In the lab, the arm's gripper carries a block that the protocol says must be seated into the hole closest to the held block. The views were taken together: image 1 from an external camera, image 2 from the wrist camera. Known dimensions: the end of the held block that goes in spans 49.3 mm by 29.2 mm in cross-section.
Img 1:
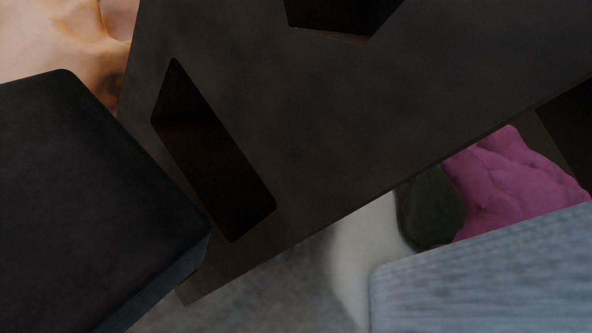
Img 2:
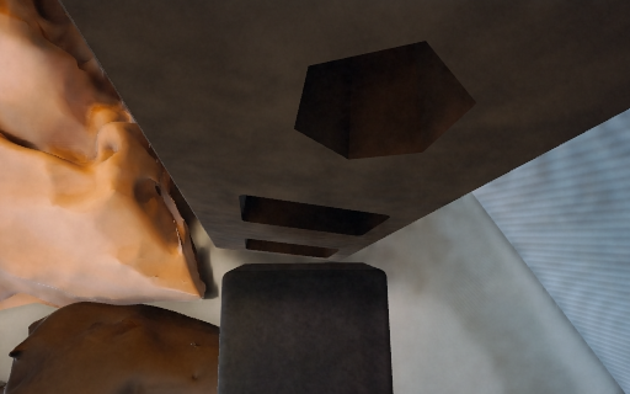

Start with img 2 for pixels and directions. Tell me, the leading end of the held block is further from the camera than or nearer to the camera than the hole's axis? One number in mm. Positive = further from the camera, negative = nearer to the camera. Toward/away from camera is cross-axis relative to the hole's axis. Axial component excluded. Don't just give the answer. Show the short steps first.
Img 2: leading end at [305, 265], hole at [310, 218]
Img 1: leading end at [145, 172], hole at [204, 157]
Let g be the gap along the axis, d the offset away from img 2's camera, and s the offset to the right in img 2
s ≈ -0.4 mm
In img 2 it looks 16.0 mm out along the axis: 0.95 g + 0.3 d = 16.0
In img 1 it looks -1.1 mm across the axis (down is positive): 0.53 d + 0.85 s = -1.1
Solving: g = 17.3 mm, d = -1.4 mm
So: -1.4
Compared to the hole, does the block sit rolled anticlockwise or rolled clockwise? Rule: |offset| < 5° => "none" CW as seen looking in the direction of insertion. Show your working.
Across its leading end, its midline runs from [232, 266] to [375, 264]
Matched to the hole, that would run from [231, 267] to [371, 263]
So it's rolled about 8° anticlockwise
So: anticlockwise
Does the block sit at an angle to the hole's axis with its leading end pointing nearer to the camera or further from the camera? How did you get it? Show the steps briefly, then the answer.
If it were straight, the block would be seen about 82° from end-on
It's seen about 95° from end-on
Its tail end leans 95 - 82 = 13° further from the camera, so its leading end points nearer to the camera
So: nearer
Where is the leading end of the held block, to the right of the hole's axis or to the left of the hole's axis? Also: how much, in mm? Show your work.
Leading end at [305, 265], hole at [310, 218]
Gap along the axis ≈ 17.3 mm
Pushed straight in, it lands at [309, 217]
Its miss has a component of 1.1 px to the left
Scale that way ≈ 2.72 px/mm
Offset = 1.1 / 2.72 = 0.4 mm
So: 0.4 mm left
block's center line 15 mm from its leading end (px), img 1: [79, 209]
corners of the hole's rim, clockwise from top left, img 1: [172, 53], [280, 206], [230, 245], [149, 122]
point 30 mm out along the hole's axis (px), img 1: [86, 197]
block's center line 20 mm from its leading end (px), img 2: [305, 327]
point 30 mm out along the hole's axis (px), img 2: [302, 305]
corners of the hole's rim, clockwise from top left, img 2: [238, 193], [392, 215], [360, 236], [242, 221]
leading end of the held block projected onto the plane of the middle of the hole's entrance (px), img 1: [204, 153]
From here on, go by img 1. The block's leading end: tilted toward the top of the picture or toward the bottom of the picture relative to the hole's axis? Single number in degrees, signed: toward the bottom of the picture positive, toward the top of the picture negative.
-12
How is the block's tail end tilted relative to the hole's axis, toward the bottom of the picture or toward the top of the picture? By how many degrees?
12° down
